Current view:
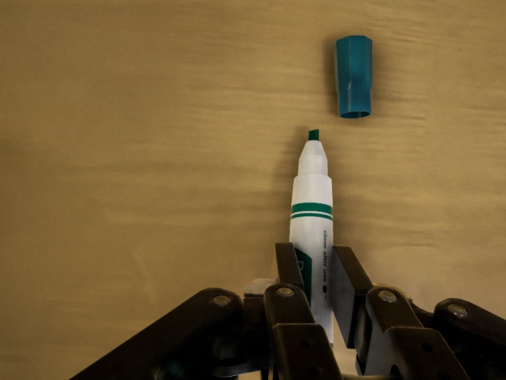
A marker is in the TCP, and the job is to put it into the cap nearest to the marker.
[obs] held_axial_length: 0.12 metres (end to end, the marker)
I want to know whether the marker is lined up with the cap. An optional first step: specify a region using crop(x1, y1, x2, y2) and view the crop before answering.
crop(200, 50, 380, 230)
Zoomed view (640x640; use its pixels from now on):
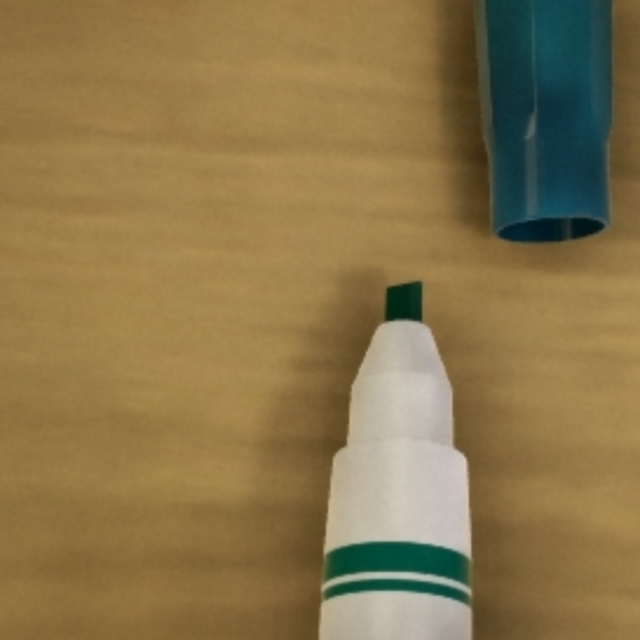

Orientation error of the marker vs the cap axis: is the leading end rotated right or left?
Right

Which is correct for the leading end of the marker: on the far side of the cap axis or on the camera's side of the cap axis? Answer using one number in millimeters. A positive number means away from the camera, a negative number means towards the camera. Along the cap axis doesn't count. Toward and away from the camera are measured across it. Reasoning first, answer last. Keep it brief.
Leading end at (407, 277), cap at (550, 229)
Gap along the axis ≈ 5.9 mm
Pushed straight in, it lands at (406, 230)
Its miss has a component of 8.8 px towards the camera
Scale that way ≈ 1.9 px/mm
Offset = 8.8 / 1.9 = 4.6 mm
=> -4.6

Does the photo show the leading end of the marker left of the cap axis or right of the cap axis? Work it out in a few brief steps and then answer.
Leading end at (407, 277), cap at (550, 229)
Gap along the axis ≈ 5.9 mm
Pushed straight in, it lands at (406, 230)
Its miss has a component of 144.8 px left
Scale that way ≈ 8.18 px/mm
Offset = 144.8 / 8.18 = 17.7 mm
=> Left

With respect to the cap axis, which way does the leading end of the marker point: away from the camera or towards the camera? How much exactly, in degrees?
Away, 15°

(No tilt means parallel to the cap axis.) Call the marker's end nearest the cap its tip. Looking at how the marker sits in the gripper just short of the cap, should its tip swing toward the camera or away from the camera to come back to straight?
Its tip should swing 15° toward the camera.
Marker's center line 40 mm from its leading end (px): (399, 589)
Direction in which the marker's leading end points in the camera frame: [0.07, -0.95, 0.31]
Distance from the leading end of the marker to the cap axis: 18.3 mm
